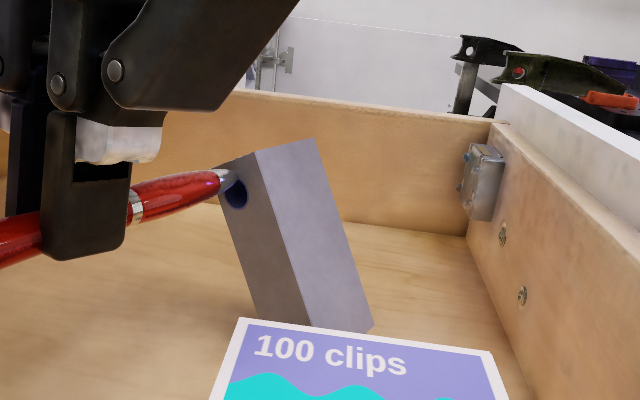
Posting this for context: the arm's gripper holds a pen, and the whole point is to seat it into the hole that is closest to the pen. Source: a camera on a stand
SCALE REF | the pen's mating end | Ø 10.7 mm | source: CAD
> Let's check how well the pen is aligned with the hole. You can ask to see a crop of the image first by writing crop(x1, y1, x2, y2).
crop(160, 110, 290, 240)
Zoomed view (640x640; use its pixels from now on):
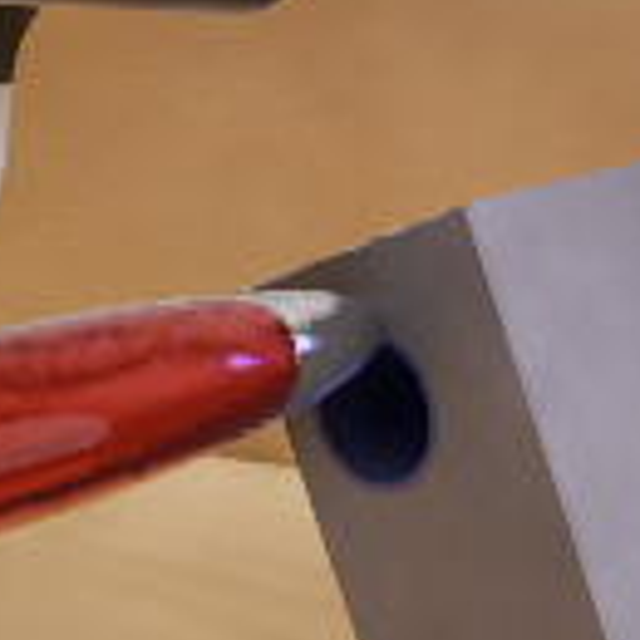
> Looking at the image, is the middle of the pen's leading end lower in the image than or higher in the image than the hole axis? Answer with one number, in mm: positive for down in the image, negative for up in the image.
-7
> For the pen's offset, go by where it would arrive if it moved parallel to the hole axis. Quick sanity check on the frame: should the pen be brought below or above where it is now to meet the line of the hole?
Below
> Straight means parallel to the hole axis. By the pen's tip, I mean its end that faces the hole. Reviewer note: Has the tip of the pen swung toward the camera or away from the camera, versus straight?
The tip has swung 5.8° away from the camera.
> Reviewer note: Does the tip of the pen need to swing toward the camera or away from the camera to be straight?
The tip needs to swing 5.8° toward the camera.
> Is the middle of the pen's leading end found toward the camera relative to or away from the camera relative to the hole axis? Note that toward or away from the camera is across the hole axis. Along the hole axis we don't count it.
Toward
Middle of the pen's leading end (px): (371, 325)
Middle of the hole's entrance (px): (372, 410)
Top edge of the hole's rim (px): (349, 337)
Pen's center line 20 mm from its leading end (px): (204, 374)
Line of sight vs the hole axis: 45.3°
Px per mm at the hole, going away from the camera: 8.8
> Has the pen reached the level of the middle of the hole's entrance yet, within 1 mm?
Yes
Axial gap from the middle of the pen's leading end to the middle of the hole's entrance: 1 mm
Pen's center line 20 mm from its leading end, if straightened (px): (185, 377)
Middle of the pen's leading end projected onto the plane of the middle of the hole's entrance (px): (376, 323)
